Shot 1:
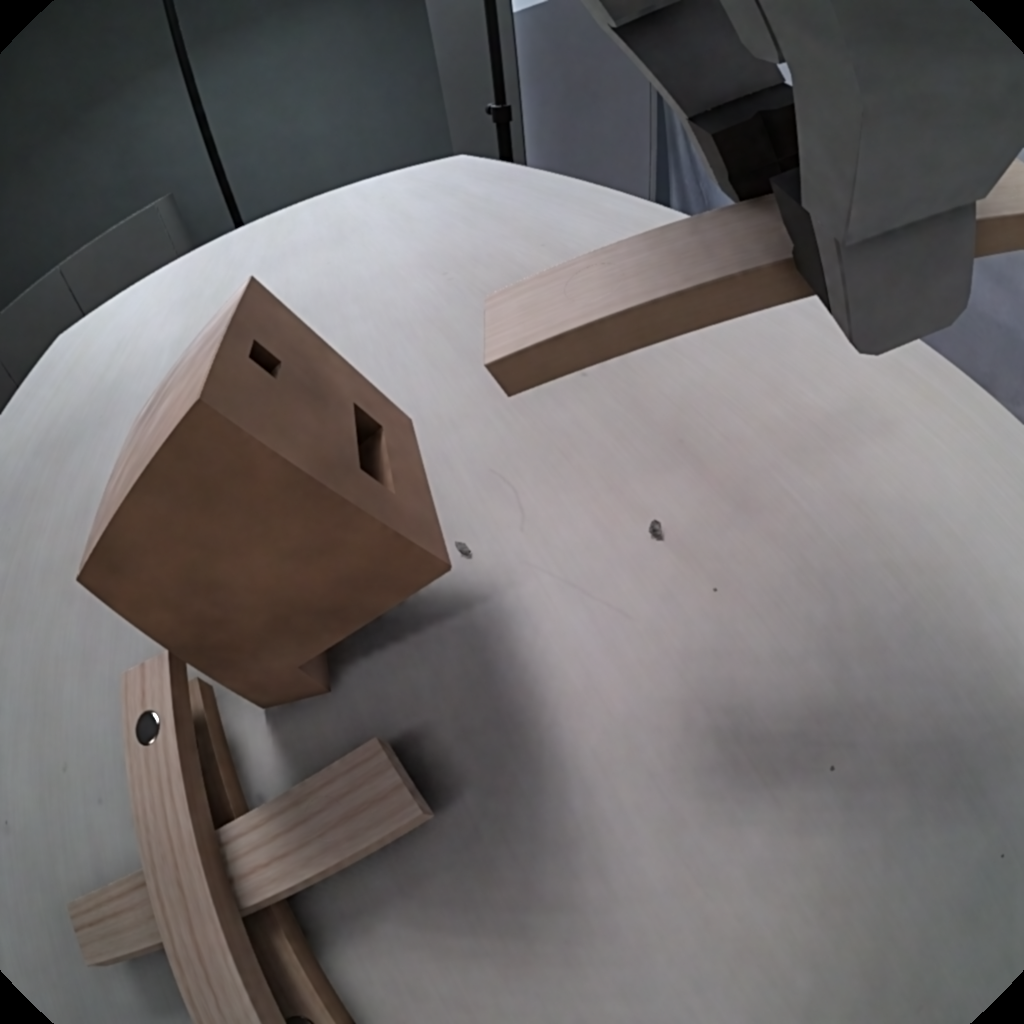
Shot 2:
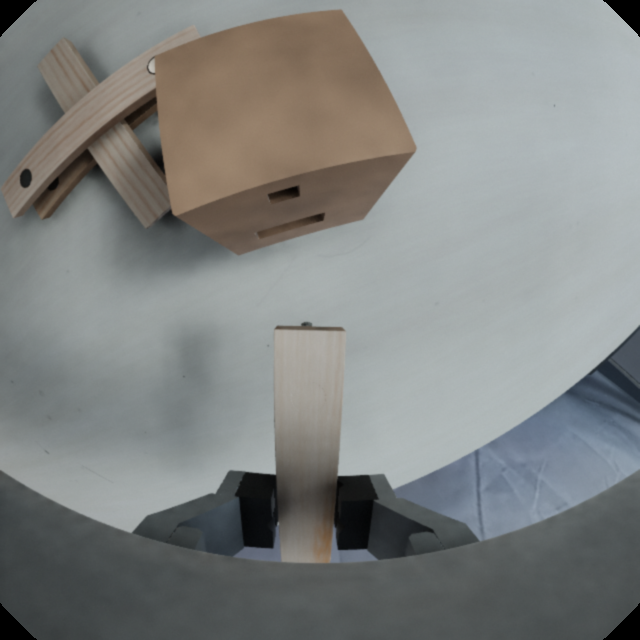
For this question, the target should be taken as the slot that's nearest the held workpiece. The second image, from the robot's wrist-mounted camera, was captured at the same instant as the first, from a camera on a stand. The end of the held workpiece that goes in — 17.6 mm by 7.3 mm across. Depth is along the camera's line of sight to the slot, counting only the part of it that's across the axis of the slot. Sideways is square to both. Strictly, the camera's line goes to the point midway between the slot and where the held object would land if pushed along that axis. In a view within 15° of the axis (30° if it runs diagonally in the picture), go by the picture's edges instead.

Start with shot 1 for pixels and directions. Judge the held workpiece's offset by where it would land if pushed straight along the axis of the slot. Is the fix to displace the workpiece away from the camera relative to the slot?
Yes
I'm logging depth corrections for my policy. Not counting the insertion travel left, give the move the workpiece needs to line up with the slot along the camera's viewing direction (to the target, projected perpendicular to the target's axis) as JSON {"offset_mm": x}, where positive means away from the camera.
{"offset_mm": 3.8}
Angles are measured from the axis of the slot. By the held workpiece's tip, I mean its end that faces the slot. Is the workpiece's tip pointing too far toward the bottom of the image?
No
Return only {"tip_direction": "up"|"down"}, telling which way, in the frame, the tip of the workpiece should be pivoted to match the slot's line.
{"tip_direction": "down"}
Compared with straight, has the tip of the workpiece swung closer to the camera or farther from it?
farther
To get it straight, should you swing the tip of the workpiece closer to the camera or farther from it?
closer
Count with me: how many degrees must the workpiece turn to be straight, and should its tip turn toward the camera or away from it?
15 degrees, toward the camera.
